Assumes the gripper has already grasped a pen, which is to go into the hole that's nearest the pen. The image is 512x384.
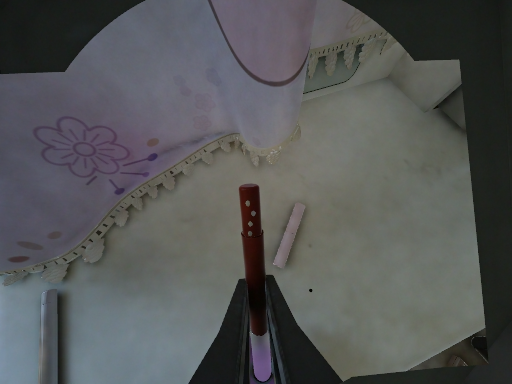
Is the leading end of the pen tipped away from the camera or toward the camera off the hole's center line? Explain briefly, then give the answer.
If it were straight, the pen would be seen about 33° from end-on
It's seen about 27° from end-on
Its rear end leans 33 - 27 = 6° toward the camera, so its leading end points away from the camera
So: away

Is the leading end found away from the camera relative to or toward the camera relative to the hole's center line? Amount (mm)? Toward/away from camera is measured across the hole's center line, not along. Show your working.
Leading end at [262, 370], hole at [262, 368]
Gap along the axis ≈ 3.4 mm
Pushed straight in, it lands at [263, 374]
Its miss has a component of 5.5 px toward the camera
Scale that way ≈ 1.79 px/mm
Offset = 5.5 / 1.79 = 3.1 mm
So: toward, 3.1 mm
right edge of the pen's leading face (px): [271, 369]
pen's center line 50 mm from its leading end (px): [258, 314]
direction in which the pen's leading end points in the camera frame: [0.06, 0.96, 0.28]
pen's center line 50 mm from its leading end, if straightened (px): [256, 307]
